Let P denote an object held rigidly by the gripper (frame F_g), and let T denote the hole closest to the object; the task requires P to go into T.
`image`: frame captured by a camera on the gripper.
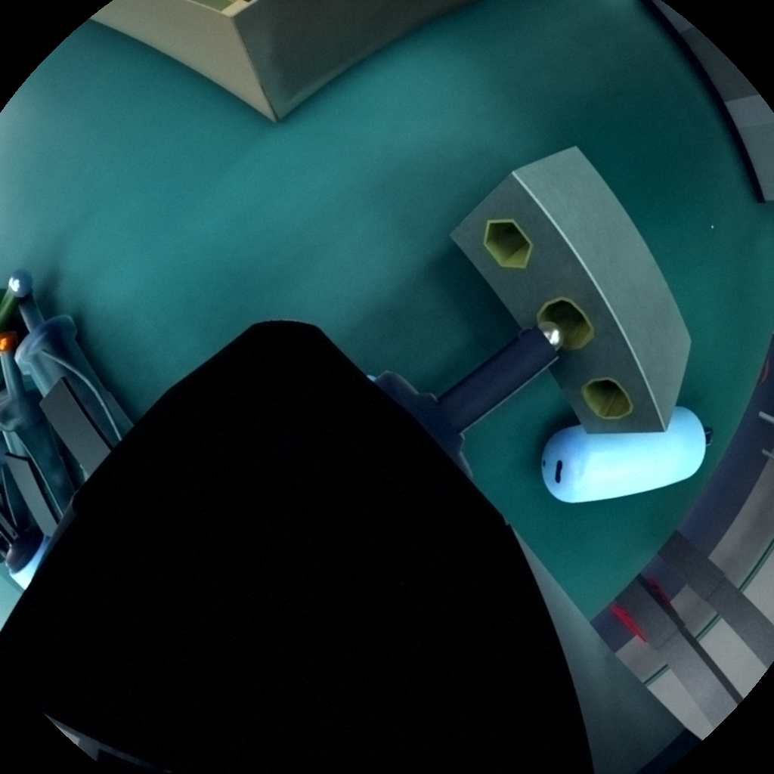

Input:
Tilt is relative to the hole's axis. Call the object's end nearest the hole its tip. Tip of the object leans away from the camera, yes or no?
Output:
No
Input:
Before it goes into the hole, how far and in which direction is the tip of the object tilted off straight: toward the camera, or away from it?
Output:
27° toward the camera
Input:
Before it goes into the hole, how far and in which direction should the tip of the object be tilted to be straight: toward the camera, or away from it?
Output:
27° away from the camera
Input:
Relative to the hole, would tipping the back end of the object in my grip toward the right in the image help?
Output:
Yes
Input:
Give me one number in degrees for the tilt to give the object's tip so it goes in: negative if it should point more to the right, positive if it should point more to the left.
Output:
+12°
